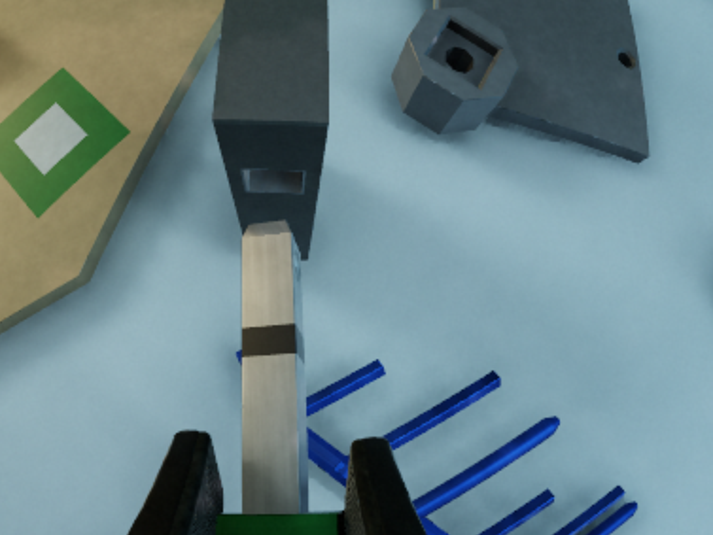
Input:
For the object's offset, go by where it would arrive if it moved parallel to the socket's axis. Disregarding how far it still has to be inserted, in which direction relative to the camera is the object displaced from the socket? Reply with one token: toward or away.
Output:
away

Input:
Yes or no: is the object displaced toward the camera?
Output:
No

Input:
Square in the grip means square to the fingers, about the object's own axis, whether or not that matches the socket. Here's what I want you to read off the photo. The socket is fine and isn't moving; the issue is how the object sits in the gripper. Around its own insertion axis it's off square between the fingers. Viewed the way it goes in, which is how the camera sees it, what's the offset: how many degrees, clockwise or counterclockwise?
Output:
9 degrees counterclockwise

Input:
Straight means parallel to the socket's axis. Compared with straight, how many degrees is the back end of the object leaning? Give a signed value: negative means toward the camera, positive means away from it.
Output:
-11°

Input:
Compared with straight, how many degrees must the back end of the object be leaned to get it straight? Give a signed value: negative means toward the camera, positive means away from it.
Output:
+11°

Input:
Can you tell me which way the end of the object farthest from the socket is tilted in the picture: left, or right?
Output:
Right

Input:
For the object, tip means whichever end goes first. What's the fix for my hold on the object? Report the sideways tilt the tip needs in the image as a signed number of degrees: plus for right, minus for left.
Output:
4°

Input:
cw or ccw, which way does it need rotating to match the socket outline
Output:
cw

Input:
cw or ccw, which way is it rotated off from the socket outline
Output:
ccw
